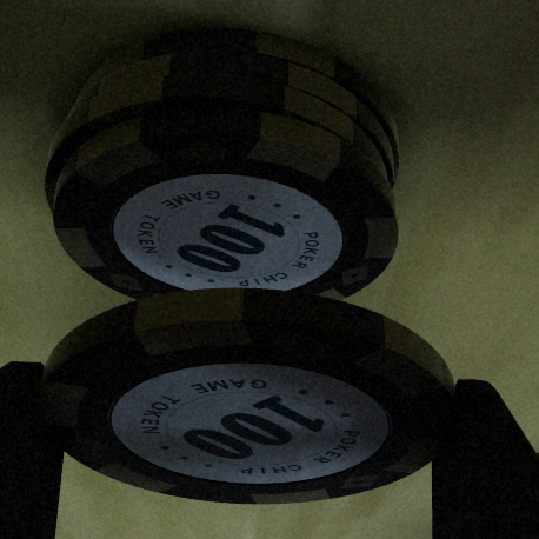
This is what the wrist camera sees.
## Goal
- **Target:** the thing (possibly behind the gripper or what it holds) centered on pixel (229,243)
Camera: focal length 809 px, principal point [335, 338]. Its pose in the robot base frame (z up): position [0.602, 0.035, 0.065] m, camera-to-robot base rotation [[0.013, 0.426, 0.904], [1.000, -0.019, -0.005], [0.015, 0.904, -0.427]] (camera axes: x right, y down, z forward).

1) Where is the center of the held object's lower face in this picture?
[253, 402]
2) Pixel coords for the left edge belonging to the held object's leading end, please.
[46, 393]
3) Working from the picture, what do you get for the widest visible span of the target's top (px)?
347 px
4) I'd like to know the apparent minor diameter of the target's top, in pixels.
183 px
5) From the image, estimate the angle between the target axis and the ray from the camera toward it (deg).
58°
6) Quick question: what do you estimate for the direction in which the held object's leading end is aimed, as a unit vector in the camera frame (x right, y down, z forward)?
[-0.01, -0.85, 0.53]
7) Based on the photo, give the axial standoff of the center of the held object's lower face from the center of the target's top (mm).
22.5 mm
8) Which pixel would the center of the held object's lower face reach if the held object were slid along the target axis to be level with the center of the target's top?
[258, 214]
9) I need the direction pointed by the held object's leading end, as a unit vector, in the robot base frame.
[0.12, 0.00, -0.99]
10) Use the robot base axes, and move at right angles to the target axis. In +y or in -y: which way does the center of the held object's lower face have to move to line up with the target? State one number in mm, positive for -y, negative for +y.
+4.1
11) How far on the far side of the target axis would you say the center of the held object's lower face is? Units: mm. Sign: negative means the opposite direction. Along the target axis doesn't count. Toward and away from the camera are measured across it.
-6.5
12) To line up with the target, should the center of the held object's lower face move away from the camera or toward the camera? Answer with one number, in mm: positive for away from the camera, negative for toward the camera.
+6.5
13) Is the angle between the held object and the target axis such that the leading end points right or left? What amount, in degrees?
Right, 1°
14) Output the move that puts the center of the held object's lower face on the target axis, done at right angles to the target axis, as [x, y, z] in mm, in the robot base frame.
[6.0, -4.1, 0.0]
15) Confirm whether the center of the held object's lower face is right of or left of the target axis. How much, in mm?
Right, 3.2 mm
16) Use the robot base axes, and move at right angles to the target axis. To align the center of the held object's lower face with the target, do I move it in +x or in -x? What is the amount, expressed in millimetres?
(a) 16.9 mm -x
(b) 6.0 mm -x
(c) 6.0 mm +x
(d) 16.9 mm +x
c
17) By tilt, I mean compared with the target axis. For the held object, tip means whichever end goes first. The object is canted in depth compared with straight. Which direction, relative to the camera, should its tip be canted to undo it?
Toward the camera
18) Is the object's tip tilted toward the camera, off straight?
No.
